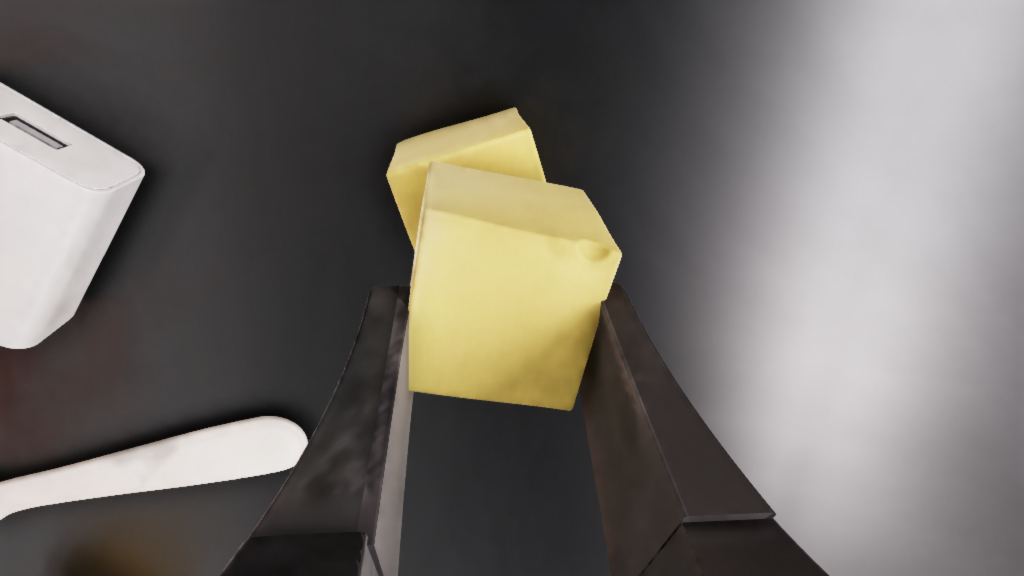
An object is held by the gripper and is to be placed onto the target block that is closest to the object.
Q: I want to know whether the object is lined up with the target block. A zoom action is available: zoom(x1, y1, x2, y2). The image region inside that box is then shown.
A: zoom(260, 0, 660, 400)
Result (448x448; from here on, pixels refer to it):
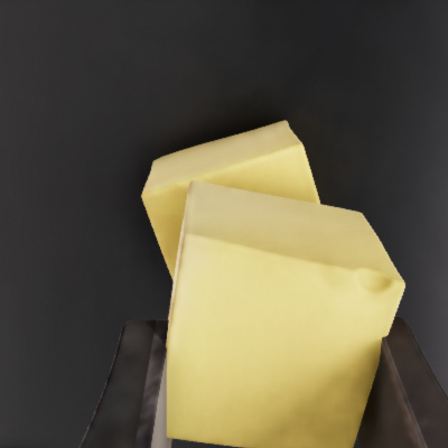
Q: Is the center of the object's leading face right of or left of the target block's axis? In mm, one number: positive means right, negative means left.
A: 2.3
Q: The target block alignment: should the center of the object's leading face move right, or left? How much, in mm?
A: 2.3 mm left
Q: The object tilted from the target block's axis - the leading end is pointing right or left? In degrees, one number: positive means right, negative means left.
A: 0
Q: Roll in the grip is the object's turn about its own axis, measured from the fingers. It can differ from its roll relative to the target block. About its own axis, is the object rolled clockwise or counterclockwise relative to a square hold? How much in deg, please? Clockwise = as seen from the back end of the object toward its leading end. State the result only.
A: 10 deg clockwise
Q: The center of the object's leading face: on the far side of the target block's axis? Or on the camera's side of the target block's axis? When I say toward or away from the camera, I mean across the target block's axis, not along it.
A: far side
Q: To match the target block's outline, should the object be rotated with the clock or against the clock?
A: against
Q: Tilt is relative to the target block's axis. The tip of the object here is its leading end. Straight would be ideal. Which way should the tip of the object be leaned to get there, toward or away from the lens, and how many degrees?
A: Away from the lens, 3°
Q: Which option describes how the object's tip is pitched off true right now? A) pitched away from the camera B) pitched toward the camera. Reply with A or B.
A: B
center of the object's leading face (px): (261, 278)
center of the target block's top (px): (246, 248)
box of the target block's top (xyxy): [139, 143, 345, 342]
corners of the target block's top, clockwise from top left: (139, 192), (305, 143), (345, 299), (194, 342)
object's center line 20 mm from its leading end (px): (268, 321)
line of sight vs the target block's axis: 17 deg
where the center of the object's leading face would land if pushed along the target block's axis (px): (259, 265)
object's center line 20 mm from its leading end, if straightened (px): (266, 316)
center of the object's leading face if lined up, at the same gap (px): (247, 259)
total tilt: 3 deg
